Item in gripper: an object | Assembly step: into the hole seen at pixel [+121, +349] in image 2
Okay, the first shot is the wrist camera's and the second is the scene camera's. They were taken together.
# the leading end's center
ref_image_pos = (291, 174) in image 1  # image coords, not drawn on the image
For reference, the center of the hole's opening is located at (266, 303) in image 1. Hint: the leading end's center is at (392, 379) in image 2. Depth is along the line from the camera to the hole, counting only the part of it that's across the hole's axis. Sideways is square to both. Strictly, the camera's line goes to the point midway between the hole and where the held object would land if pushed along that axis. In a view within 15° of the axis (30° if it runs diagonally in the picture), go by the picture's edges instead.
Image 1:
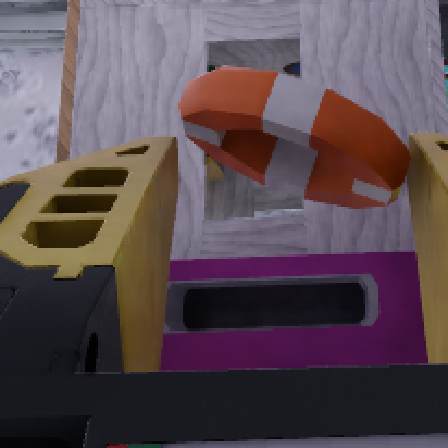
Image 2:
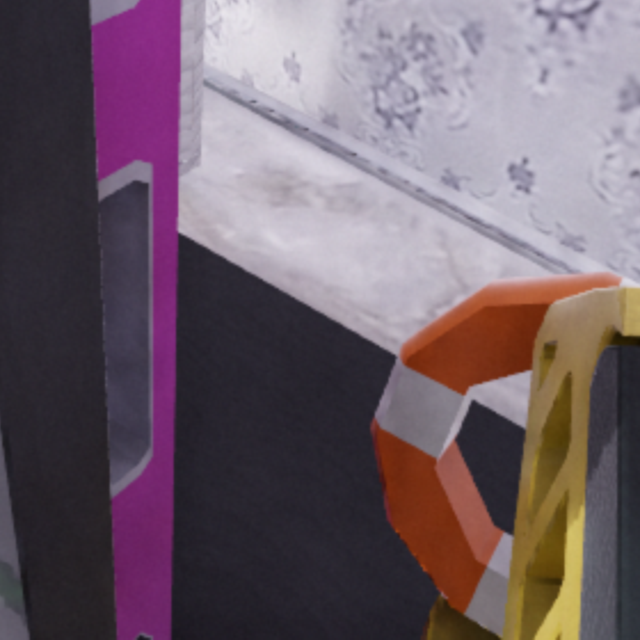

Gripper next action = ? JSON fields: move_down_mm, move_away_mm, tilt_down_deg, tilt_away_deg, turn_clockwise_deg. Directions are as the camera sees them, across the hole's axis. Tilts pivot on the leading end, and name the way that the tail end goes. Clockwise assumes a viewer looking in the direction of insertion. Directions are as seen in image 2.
{"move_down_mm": 14.7, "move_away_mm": -21.9, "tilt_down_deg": 3, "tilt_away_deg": -7, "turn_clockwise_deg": -20}
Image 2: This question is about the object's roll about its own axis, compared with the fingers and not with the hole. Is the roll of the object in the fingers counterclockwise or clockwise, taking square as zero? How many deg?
20° clockwise
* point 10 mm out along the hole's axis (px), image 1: (262, 301)
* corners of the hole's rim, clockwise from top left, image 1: (165, 283), (366, 275), (369, 323), (163, 331)
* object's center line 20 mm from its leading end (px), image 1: (292, 145)
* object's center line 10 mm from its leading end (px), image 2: (469, 418)
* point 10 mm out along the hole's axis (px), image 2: (182, 392)
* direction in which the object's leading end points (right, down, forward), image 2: [-0.79, -0.38, 0.48]
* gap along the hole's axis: 23.3 mm
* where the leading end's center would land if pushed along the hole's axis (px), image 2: (247, 296)
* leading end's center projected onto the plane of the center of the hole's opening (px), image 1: (296, 189)
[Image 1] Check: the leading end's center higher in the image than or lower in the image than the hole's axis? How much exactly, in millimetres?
25.6 mm higher
